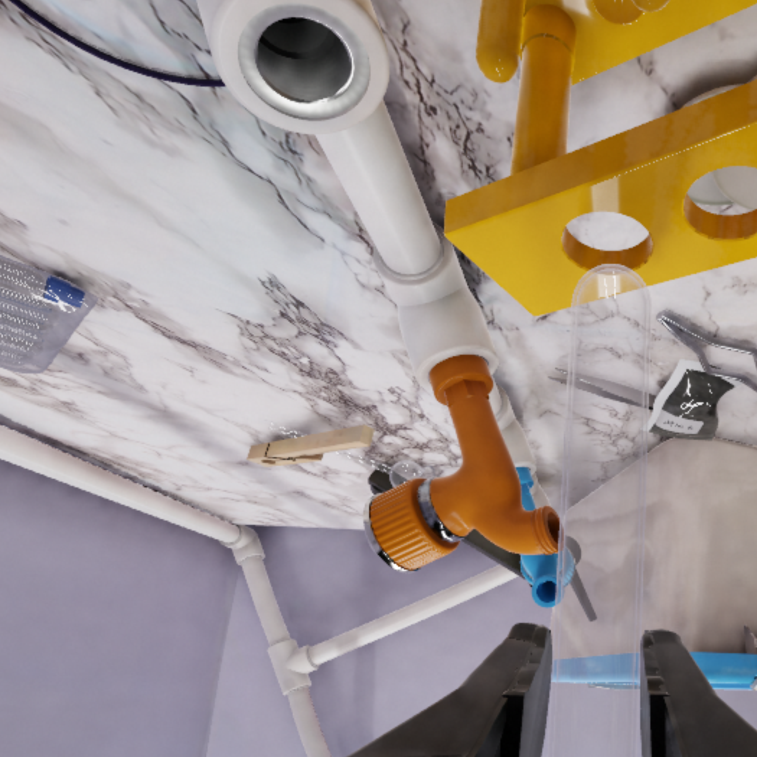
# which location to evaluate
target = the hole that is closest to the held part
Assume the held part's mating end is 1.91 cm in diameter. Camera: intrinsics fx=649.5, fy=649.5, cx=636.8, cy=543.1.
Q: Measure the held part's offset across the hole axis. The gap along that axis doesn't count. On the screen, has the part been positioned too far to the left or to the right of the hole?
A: It has been positioned too far to the right.

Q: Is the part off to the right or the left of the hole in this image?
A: The right

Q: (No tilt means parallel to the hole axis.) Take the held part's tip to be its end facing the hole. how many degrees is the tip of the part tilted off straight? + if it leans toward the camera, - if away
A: +4°

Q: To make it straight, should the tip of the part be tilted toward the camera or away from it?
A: The tip should be tilted 4° away from the camera.

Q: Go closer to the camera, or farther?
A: Closer.
